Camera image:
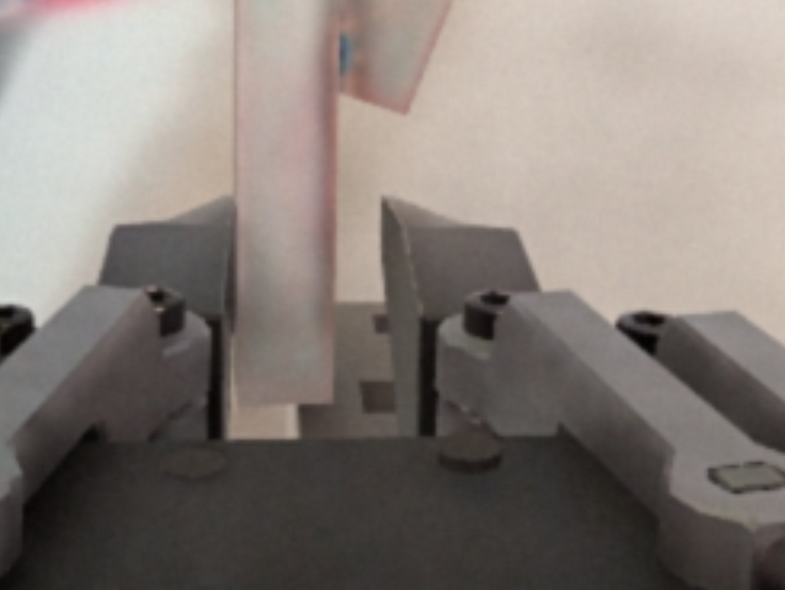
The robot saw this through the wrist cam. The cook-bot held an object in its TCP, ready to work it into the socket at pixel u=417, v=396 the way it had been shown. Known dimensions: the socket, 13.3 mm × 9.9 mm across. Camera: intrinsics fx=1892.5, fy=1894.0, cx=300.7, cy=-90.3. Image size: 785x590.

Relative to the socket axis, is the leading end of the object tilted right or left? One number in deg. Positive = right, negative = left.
1.0
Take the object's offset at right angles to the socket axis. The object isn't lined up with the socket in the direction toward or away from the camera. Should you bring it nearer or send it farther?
Farther
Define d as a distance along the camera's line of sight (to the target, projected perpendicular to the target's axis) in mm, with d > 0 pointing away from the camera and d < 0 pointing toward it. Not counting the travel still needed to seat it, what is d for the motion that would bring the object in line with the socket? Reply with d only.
1.9
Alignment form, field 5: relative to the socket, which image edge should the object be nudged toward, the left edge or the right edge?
Right edge
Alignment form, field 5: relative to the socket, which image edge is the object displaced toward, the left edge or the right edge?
Left edge
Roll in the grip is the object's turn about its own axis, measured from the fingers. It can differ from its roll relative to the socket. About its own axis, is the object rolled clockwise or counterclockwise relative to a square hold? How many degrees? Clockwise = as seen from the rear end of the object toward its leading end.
Counterclockwise, 5.0°
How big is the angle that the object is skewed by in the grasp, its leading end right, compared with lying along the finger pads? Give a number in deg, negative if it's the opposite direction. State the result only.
1.5
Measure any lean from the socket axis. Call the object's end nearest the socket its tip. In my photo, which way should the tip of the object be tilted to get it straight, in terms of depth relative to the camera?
Toward the camera
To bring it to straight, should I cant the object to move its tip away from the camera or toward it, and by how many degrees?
Tip toward the camera, 7.4°
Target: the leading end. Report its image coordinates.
[282, 388]
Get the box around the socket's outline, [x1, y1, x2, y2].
[358, 380, 479, 413]
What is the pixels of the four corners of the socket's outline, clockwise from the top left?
[358, 380], [469, 381], [479, 413], [363, 412]
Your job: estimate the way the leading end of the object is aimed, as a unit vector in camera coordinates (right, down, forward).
[0.01, 0.97, 0.25]
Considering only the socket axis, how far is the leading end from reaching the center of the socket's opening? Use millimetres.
1.3 mm
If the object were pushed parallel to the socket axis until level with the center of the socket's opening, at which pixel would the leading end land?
[282, 399]
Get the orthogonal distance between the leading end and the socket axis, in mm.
15.9 mm
